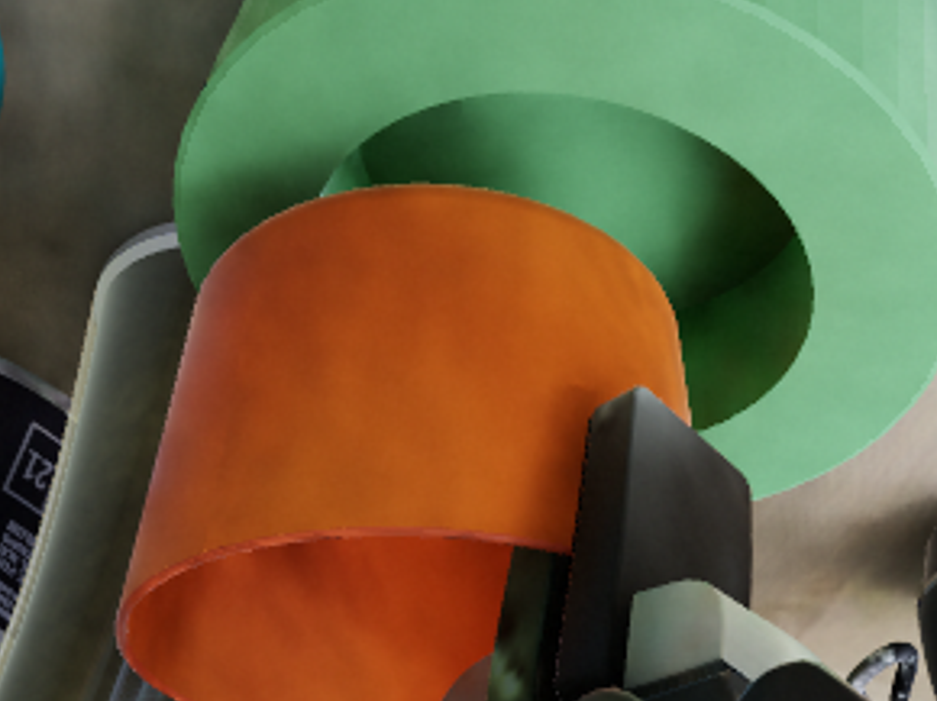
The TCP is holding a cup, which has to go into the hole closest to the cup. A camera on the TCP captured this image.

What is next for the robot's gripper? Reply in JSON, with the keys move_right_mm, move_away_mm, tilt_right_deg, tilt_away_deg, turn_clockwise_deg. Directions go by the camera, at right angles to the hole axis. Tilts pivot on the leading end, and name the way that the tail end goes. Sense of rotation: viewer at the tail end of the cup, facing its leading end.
{"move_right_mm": 15.4, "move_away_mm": -4.3, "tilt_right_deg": -9, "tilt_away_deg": -7, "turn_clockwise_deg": 0}

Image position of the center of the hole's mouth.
(557, 293)

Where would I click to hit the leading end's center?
(439, 317)

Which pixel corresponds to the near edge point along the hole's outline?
(610, 101)

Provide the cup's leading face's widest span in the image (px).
447

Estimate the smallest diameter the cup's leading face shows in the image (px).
251

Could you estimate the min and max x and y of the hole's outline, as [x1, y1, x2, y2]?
[311, 93, 812, 448]

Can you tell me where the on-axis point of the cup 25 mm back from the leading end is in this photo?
(430, 475)

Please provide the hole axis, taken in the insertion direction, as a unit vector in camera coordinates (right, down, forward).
[0.14, -0.75, 0.64]

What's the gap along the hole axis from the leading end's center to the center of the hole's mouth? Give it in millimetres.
6 mm

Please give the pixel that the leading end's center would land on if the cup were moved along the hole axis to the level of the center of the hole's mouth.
(446, 288)
